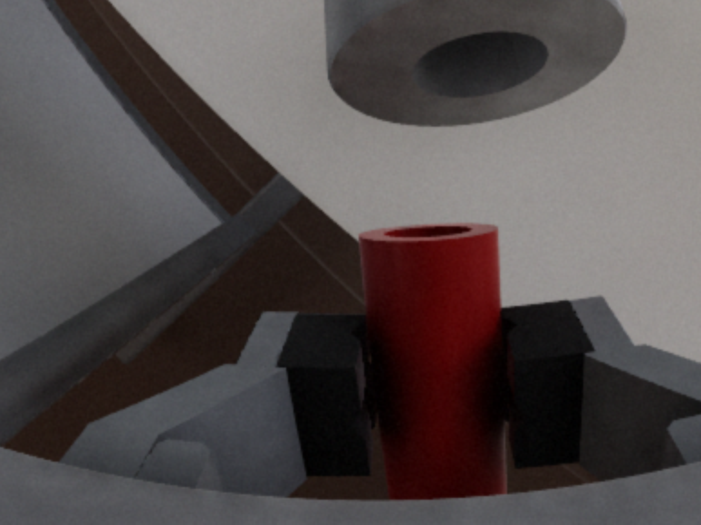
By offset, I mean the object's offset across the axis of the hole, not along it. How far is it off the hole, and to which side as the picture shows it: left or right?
11 mm to the left
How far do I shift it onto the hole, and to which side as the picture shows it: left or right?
11 mm to the right
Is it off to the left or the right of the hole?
left
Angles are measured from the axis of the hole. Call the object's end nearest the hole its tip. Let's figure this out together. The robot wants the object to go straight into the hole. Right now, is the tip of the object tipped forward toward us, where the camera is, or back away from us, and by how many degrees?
Forward toward us, 19.0 degrees.
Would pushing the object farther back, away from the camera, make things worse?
No
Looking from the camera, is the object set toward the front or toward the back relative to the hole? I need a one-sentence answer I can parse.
It is set toward the front.
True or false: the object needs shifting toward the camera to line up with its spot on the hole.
False
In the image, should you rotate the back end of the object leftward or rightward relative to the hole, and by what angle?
Rightward, 5.5°
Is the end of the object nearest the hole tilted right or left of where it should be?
right
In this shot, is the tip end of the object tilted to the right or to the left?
It's tilted to the right.
